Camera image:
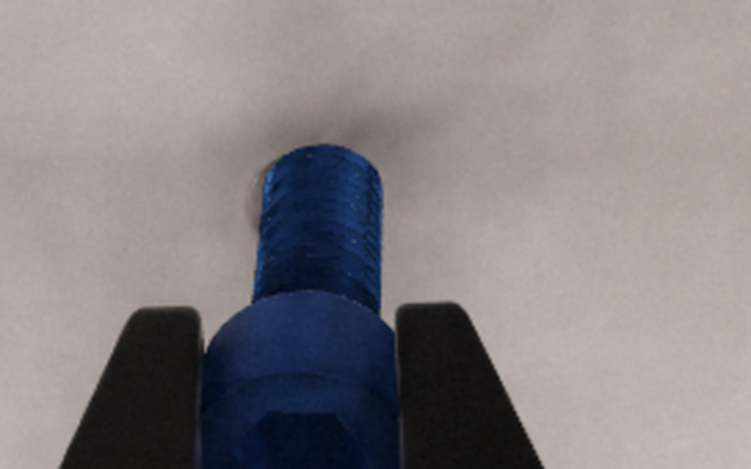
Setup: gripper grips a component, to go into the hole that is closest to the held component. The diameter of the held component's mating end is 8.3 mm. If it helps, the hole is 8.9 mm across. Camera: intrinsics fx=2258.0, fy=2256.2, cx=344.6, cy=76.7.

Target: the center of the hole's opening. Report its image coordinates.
(314, 204)

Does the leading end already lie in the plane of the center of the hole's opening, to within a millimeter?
No

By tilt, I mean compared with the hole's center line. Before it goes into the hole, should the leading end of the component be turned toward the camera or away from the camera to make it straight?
toward

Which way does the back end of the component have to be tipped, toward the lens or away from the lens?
Away from the lens

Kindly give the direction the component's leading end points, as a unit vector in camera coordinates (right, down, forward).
[0.04, -0.51, 0.86]

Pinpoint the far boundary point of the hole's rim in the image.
(317, 255)

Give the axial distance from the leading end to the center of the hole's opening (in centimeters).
0.44 cm

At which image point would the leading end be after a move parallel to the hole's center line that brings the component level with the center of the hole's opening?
(321, 153)

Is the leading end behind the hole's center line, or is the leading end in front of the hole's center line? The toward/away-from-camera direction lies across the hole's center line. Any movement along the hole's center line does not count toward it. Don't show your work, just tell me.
In front

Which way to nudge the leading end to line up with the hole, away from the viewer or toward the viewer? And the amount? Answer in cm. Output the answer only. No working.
Away, 0.43 cm

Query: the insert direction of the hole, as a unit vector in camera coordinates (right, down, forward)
[-0.05, -0.54, 0.84]

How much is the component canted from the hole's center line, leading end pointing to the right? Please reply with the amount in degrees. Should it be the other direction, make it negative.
+5

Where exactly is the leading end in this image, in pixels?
(323, 190)

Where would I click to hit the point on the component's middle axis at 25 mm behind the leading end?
(304, 426)
